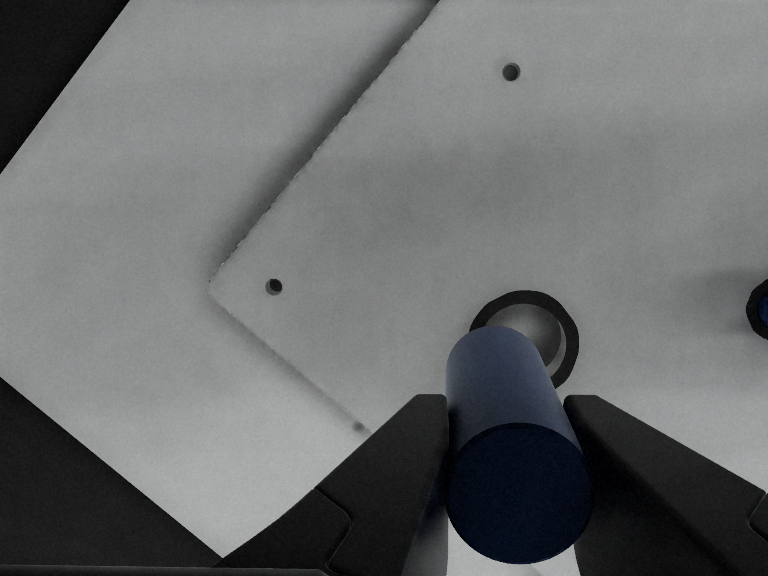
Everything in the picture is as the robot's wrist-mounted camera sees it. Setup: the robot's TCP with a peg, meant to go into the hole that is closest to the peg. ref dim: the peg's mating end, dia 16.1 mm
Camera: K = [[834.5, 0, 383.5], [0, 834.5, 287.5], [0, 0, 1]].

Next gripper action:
Shift the peg 7 mm right and 2 mm toward the bottom of the picture. Then guide it straight in.
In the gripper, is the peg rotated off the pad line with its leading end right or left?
right
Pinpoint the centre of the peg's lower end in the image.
[494, 372]
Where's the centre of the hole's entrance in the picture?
[522, 346]
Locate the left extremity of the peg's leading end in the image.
[445, 371]
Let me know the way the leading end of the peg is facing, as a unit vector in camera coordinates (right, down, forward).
[0.08, -0.16, 0.98]
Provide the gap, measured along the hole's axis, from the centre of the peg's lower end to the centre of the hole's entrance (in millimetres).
27
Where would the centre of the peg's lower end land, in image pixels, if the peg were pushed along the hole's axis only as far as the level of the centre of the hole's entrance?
[485, 334]
